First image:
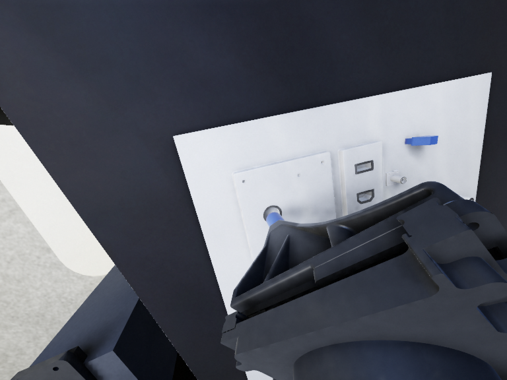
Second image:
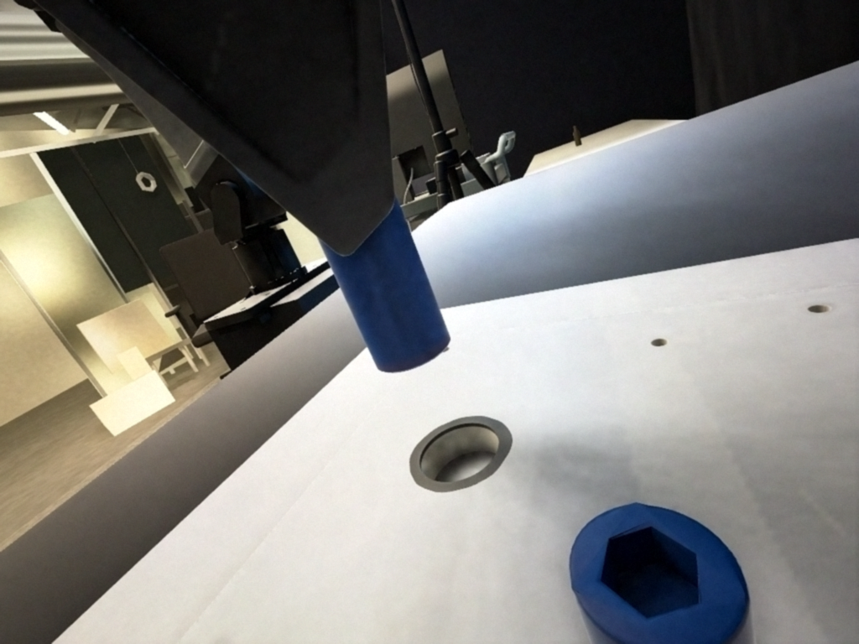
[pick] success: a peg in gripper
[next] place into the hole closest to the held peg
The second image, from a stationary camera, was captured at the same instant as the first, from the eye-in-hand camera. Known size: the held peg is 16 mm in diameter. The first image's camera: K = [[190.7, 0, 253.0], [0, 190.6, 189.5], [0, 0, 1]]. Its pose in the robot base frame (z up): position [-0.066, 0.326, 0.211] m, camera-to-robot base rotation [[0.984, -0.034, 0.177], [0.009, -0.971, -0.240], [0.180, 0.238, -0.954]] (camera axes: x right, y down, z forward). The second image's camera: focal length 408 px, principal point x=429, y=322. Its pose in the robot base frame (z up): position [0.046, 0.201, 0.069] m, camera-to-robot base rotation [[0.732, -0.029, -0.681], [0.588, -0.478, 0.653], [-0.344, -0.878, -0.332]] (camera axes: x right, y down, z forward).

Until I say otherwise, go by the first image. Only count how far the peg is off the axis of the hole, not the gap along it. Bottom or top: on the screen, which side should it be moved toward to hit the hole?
bottom
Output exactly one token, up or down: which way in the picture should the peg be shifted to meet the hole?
down
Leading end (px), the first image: x=273, y=219
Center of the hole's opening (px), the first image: x=272, y=214
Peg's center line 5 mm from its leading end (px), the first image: x=275, y=221
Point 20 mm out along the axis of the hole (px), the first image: x=278, y=221
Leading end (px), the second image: x=414, y=352
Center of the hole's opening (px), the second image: x=458, y=450
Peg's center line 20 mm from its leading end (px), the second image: x=375, y=260
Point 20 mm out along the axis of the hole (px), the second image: x=424, y=368
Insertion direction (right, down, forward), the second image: [0.34, 0.88, 0.33]
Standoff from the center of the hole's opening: 21.4 mm
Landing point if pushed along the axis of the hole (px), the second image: x=448, y=435
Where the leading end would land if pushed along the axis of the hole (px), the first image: x=268, y=212
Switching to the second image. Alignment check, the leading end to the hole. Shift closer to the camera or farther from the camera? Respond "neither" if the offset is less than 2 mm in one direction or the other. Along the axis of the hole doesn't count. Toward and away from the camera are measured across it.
Closer
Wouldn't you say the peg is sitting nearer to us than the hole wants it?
No
